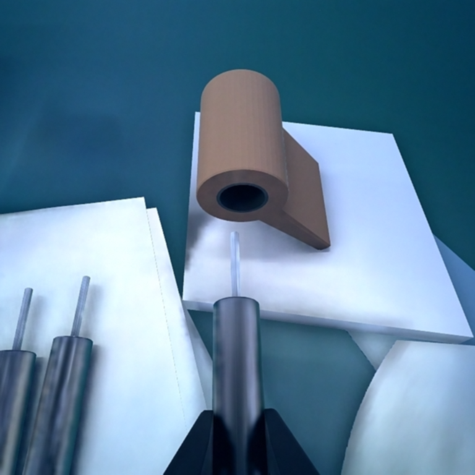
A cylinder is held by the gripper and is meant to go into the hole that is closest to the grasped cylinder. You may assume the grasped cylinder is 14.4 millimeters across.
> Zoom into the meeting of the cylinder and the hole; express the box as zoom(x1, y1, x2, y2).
zoom(90, 160, 330, 400)
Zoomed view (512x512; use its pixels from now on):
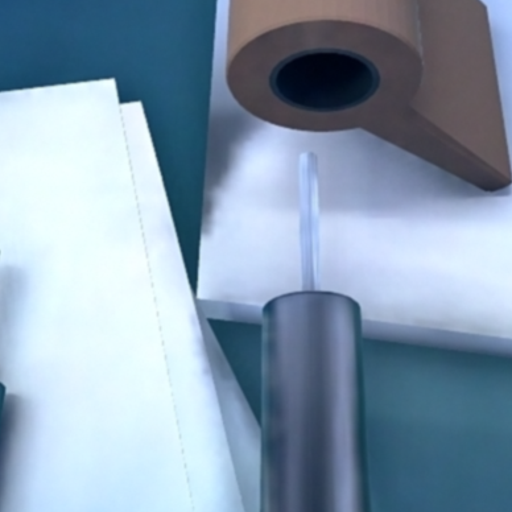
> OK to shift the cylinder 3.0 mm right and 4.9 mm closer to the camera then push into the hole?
Not yet. Tilt the cylinder's tail end 2° farther from the camera, pivoting on its leading end. Then make that move, and push it straight in.
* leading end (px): [307, 155]
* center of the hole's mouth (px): [324, 81]
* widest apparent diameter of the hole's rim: 97 px
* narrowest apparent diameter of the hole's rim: 56 px
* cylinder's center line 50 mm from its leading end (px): [315, 476]
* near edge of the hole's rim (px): [324, 52]
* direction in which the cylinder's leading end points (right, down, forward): [-0.02, -0.86, 0.51]
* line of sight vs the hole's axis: 55°
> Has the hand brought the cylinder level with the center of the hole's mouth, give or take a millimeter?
no
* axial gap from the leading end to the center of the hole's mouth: 11.2 mm
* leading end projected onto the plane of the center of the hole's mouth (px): [307, 98]
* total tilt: 2°
